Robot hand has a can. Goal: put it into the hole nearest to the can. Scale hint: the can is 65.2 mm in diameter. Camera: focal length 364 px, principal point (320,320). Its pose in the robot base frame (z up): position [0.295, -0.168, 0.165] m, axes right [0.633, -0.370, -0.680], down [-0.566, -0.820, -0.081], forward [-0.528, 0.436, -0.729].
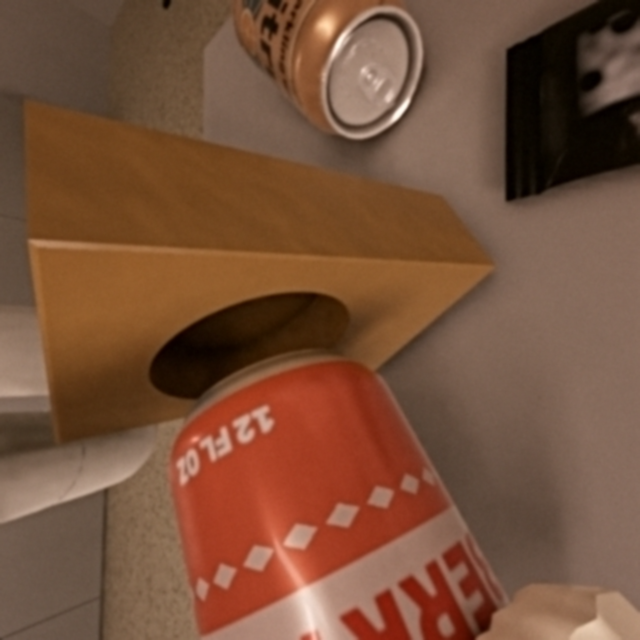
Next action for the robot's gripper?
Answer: Swing the can's back end 4° away from the camera, pivoting on its leading end. Move the can 1 mm away from the camera. Then guide it straight in.

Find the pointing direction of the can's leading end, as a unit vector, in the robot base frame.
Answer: [-0.07, 1.00, -0.03]

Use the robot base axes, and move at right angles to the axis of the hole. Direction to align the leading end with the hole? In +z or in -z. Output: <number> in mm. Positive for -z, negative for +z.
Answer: +1

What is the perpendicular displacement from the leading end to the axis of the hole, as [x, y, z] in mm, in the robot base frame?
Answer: [-0.8, 0.0, -0.9]

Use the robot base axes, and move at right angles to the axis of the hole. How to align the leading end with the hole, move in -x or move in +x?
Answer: -x
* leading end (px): (272,397)
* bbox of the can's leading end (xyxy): [182, 346, 350, 439]
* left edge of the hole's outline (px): (156,389)
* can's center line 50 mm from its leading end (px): (341,579)
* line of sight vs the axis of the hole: 65°
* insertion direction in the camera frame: [-0.37, -0.82, 0.44]
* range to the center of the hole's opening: 12.3 cm
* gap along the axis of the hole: 16 mm
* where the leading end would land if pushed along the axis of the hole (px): (257,352)
